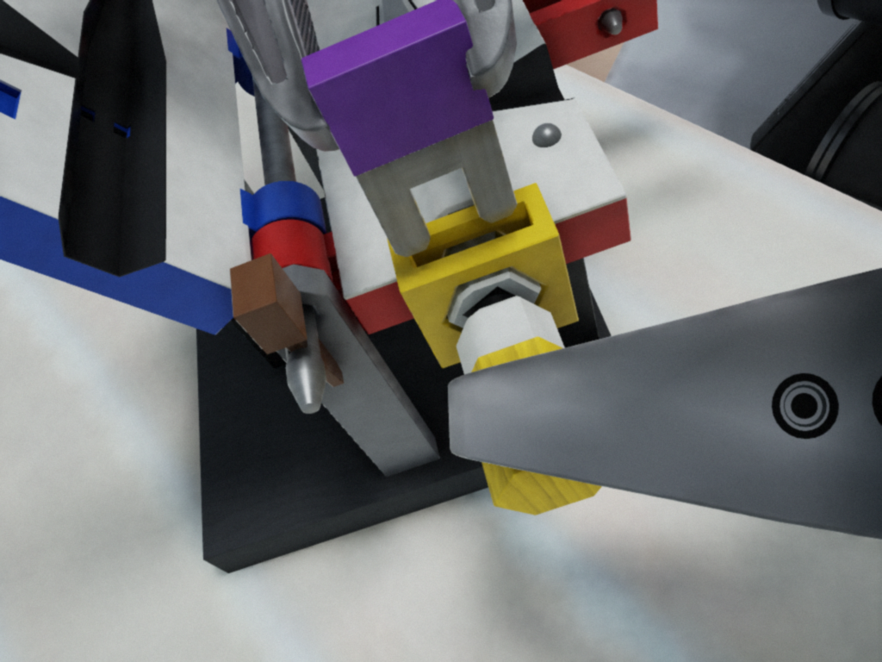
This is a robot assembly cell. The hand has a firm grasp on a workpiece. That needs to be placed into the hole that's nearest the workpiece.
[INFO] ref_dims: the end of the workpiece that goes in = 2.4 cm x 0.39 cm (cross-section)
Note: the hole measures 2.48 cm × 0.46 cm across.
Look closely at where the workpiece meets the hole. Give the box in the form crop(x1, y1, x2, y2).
crop(280, 0, 700, 420)
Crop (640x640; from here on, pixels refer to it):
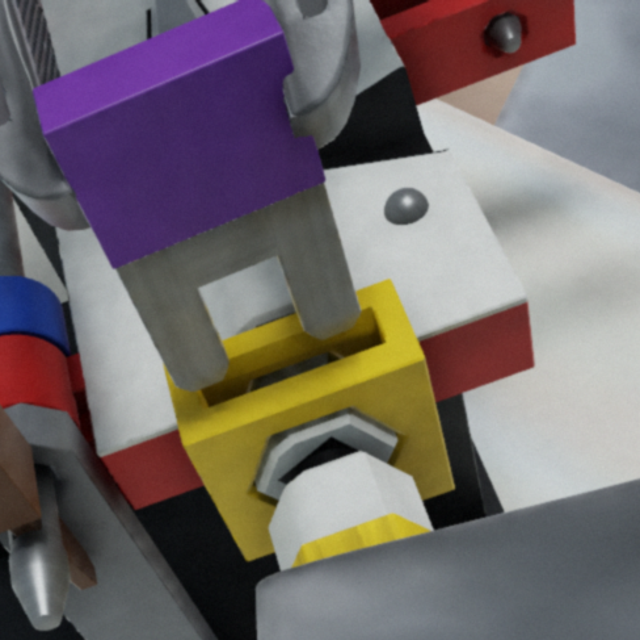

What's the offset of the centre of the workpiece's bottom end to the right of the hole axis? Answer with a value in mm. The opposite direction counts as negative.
-1.9

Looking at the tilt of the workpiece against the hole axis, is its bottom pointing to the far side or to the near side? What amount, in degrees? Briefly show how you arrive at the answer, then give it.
If it were straight, the workpiece would be seen about 43° from end-on
It's seen about 44° from end-on
Its back end leans 44 - 43 = 1° to the far side, so its bottom points to the near side
Answer: near side, 1°

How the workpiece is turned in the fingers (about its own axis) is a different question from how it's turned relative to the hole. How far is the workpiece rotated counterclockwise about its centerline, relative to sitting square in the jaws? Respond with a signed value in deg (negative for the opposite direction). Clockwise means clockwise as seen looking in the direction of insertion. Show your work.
Across its bottom, its midline runs from (186, 389) to (356, 321)
Square in the fingers, that would run from (184, 382) to (358, 328)
So it's rolled about 7° counterclockwise
Answer: 7

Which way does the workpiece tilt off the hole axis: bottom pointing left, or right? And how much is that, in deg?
0°

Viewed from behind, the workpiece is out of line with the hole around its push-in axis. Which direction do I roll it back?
Clockwise

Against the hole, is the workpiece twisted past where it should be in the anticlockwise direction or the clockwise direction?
anticlockwise

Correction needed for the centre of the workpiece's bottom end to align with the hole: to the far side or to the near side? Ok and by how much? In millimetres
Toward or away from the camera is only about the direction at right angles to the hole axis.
far side, 3.2 mm

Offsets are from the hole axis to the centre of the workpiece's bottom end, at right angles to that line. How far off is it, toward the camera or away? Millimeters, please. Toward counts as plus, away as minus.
+3.2 mm

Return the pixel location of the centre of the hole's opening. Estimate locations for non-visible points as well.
(287, 357)

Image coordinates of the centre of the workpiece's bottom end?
(270, 355)

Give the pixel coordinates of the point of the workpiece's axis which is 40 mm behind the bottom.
(162, 82)

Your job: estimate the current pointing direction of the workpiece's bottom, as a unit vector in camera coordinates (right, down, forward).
[0.28, 0.55, 0.79]

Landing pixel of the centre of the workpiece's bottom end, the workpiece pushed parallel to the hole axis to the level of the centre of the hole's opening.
(280, 380)

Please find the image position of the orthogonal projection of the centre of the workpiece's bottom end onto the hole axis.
(278, 332)
